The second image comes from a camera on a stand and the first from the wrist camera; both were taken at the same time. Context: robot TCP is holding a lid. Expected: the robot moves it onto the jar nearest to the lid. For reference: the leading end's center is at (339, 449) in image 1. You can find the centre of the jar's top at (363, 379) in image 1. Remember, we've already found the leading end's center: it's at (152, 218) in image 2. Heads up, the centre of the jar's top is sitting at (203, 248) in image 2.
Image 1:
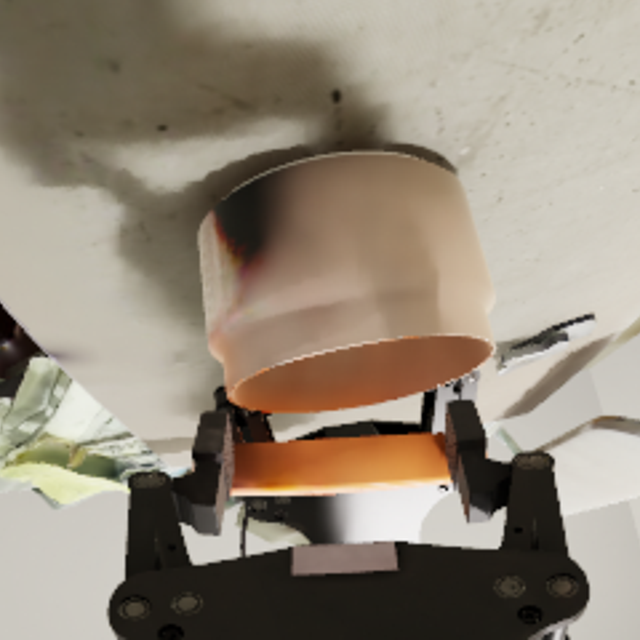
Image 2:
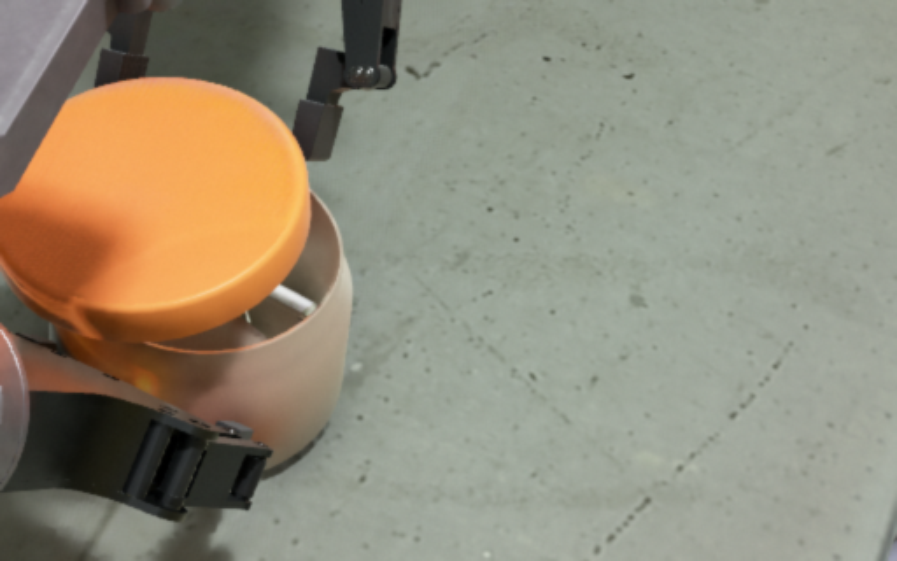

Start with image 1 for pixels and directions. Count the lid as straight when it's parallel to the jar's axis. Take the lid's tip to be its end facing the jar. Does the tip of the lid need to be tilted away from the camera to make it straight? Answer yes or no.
yes
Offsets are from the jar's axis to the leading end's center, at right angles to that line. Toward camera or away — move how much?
11.6 mm toward the camera.
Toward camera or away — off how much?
11.6 mm away from the camera.
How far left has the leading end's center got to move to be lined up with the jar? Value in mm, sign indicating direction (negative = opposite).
-11.1
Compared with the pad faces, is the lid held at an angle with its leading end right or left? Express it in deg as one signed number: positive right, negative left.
0
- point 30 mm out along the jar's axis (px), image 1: (381, 472)
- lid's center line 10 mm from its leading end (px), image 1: (341, 479)
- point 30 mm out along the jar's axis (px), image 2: (206, 176)
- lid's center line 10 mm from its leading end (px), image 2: (148, 194)
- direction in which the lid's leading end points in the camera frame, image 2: [0.01, 0.64, 0.77]
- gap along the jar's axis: 18.8 mm
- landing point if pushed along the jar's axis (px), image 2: (152, 263)
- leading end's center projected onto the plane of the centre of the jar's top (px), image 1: (329, 394)
